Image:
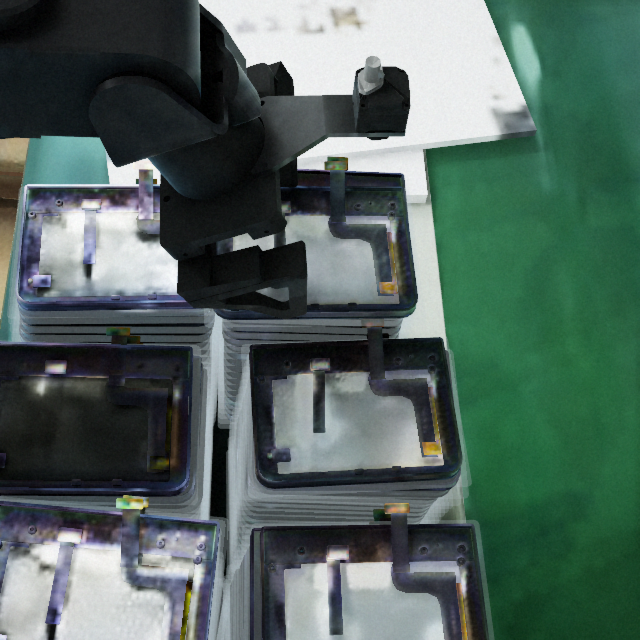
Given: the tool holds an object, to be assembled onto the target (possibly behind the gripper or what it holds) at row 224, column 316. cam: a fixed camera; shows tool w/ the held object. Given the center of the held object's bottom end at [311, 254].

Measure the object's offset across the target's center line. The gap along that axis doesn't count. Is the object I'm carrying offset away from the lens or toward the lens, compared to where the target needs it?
It's offset toward the lens.
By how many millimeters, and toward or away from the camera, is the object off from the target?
33.7 mm toward the camera.
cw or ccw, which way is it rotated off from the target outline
ccw
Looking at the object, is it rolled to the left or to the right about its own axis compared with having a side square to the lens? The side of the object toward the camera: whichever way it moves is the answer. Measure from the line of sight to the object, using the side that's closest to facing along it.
Right
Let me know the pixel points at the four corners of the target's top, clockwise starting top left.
[221, 164], [404, 172], [415, 288], [219, 282]
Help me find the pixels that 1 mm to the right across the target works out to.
1.6
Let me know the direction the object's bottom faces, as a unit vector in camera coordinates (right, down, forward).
[-0.09, 0.49, 0.87]
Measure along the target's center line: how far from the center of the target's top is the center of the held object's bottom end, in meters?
0.0151 m
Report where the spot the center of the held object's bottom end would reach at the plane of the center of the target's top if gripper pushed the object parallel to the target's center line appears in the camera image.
[309, 268]
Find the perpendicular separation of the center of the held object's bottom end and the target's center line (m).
0.0337 m
